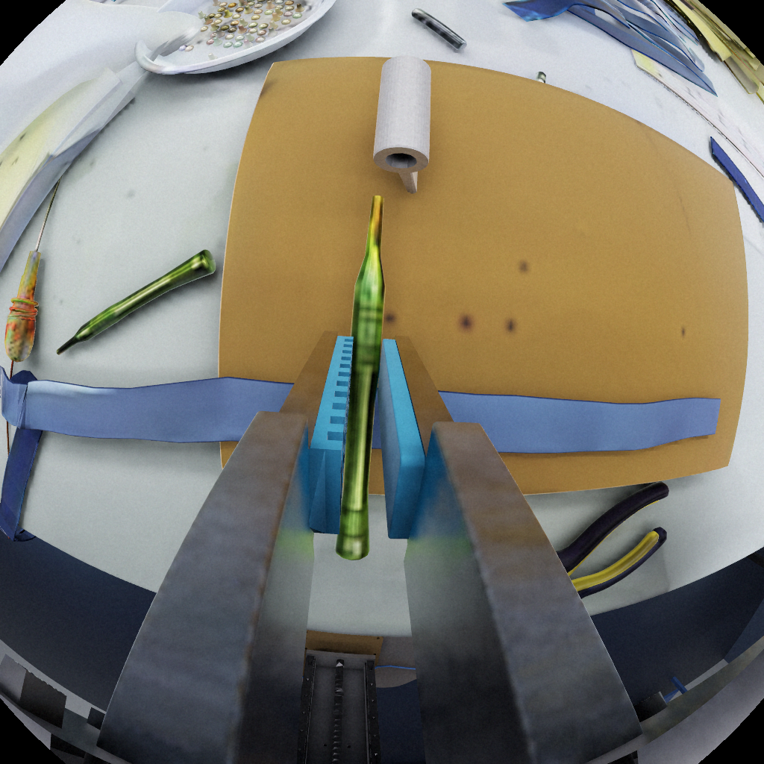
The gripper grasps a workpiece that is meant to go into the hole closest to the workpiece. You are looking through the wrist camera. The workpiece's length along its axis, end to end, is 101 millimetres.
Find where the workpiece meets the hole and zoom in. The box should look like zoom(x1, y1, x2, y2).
zoom(260, 150, 470, 360)
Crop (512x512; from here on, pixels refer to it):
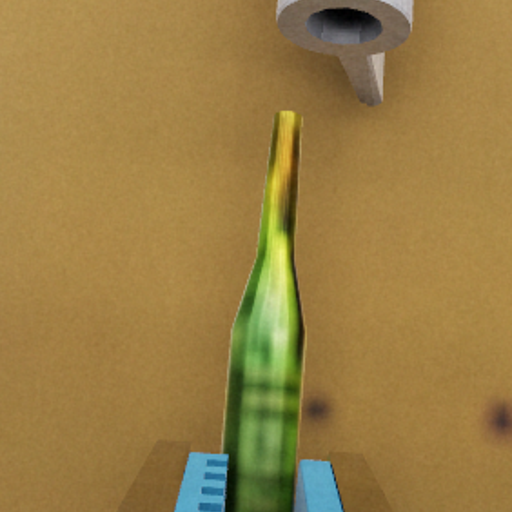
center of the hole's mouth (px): (343, 26)
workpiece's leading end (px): (288, 116)
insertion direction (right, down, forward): [0.07, -0.99, -0.12]
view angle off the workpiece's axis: 65°
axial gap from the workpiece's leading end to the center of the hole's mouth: 13 mm
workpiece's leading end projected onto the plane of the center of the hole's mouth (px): (295, 21)
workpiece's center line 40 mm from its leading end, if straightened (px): (262, 472)
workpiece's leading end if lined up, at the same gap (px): (337, 122)
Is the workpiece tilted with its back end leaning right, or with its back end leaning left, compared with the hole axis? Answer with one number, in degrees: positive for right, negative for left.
-1
